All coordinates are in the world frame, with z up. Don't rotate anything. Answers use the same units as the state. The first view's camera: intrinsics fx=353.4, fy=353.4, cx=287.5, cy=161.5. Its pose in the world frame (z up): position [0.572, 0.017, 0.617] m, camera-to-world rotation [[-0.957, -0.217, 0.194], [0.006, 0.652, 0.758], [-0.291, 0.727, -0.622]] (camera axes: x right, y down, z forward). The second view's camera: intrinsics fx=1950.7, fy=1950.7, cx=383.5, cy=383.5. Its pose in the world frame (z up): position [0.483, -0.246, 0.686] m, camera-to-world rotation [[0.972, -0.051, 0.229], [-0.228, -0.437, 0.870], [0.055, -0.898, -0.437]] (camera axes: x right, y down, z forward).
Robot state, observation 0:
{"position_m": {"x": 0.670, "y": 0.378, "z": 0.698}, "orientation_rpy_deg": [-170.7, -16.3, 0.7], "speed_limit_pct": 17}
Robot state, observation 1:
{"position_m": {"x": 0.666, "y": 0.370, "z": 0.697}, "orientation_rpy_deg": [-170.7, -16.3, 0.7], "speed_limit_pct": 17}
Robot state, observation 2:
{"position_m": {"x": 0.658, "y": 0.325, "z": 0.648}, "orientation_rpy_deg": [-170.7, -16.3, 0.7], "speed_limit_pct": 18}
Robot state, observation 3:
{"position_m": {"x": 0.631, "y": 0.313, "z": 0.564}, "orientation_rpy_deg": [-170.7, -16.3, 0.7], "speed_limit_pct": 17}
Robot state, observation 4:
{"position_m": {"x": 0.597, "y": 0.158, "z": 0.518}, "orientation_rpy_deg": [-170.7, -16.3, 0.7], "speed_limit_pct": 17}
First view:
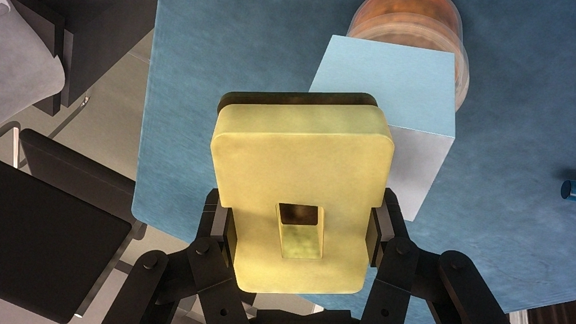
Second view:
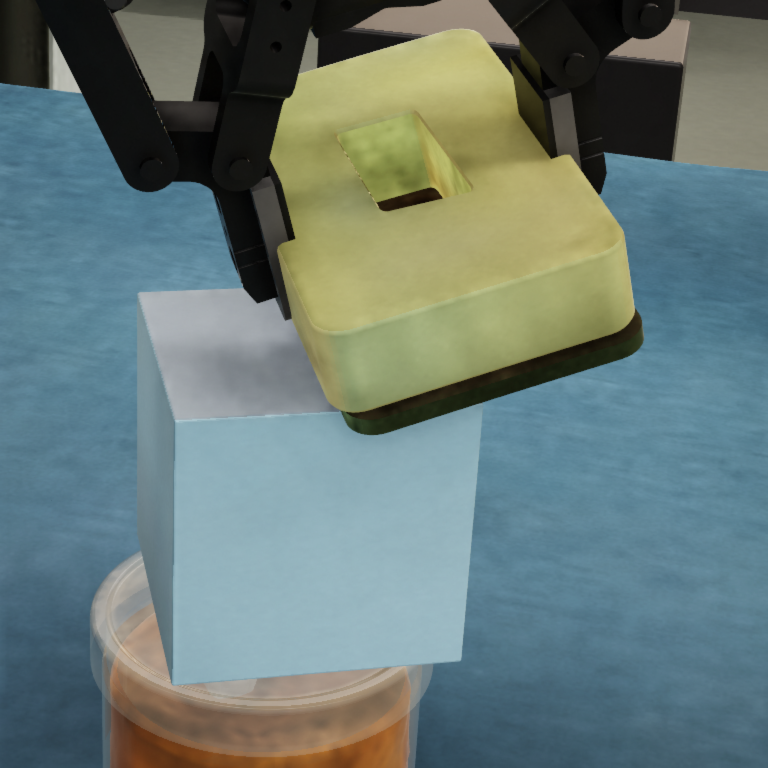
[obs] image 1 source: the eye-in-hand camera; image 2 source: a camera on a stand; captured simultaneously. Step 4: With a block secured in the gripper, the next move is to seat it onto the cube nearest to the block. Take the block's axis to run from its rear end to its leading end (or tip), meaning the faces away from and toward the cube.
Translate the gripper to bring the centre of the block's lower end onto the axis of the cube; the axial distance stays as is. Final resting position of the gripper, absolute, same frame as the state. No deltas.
{"x": 0.566, "y": 0.157, "z": 0.518}
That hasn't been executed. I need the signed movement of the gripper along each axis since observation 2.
{"x": -0.061, "y": -0.167, "z": -0.130}
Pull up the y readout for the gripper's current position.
0.158
